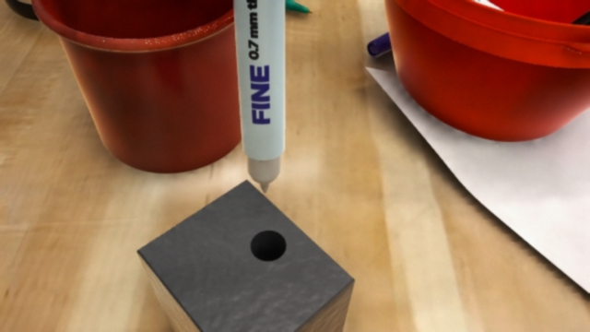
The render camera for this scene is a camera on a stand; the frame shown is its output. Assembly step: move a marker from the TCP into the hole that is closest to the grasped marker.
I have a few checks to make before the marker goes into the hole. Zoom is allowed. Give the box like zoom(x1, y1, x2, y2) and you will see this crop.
zoom(160, 50, 430, 320)
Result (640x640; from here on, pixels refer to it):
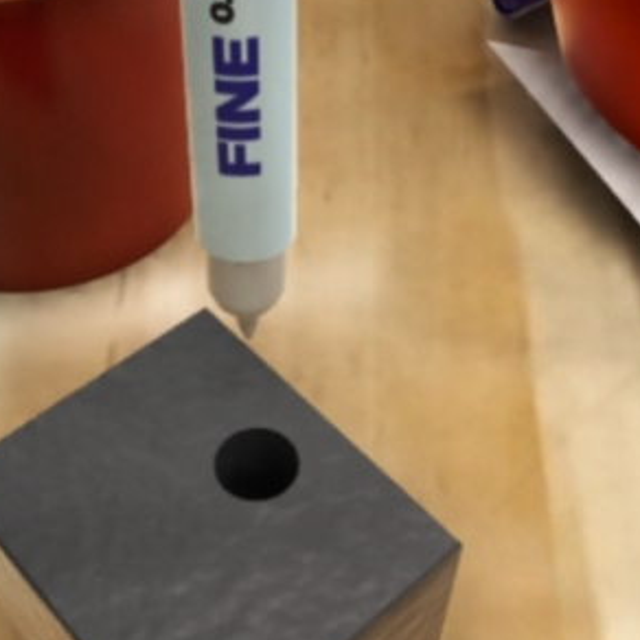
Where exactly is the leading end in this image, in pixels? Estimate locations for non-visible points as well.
[248, 337]
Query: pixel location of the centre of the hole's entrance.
[256, 463]
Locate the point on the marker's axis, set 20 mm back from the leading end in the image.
[244, 189]
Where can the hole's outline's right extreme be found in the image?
[299, 461]
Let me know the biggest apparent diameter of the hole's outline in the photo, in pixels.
85 px
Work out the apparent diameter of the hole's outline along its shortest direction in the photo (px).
73 px
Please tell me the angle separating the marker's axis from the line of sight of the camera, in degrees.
48 degrees
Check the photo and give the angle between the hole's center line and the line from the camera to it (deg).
32 degrees
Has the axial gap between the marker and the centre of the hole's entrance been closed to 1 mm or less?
No
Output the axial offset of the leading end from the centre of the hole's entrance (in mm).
27 mm
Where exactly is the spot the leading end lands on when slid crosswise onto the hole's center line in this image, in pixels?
[251, 335]
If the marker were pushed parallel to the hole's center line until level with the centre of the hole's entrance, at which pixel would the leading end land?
[254, 465]
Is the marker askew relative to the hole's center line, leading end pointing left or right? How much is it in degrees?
Left, 1 degree
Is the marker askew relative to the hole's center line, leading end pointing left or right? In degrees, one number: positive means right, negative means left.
-1
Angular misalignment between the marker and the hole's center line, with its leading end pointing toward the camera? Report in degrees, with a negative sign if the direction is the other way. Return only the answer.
10
